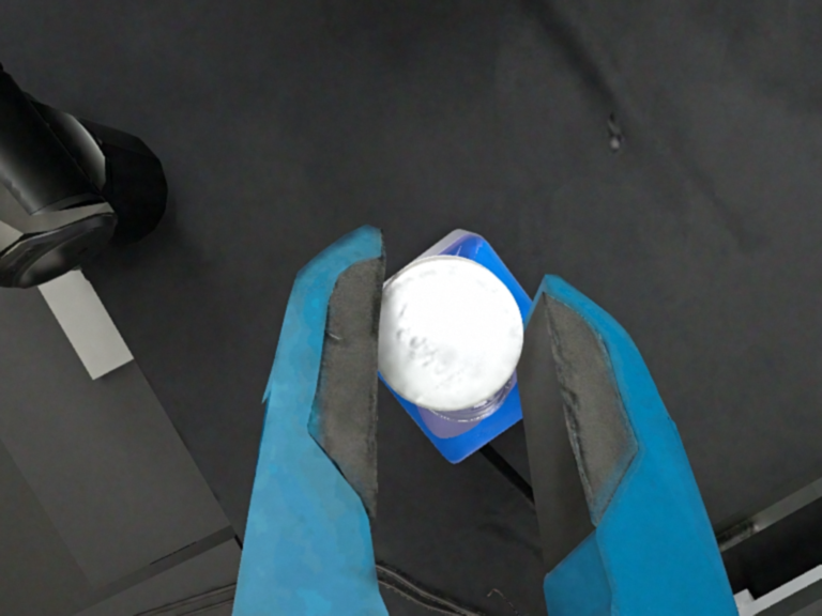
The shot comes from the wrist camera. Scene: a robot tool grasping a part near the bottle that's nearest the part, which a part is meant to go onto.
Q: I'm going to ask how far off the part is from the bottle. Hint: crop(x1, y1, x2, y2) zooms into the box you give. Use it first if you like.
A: crop(310, 150, 710, 550)
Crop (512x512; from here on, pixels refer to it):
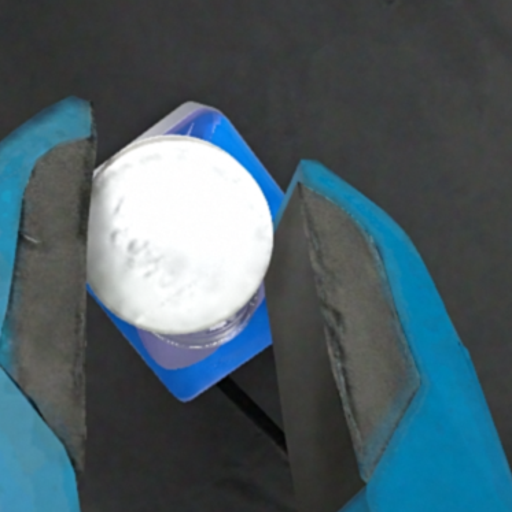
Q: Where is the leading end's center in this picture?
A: x=171, y=224
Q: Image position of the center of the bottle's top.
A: x=193, y=288
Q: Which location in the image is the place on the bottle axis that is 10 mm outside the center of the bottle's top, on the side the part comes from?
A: x=194, y=298
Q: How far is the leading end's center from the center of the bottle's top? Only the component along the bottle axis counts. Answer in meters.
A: Hard to tell from nearly end-on: probably 0.017 to 0.038 m. A look from the side would settle it.
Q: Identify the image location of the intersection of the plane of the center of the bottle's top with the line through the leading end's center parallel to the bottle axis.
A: x=169, y=211
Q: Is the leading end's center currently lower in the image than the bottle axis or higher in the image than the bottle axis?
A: Higher
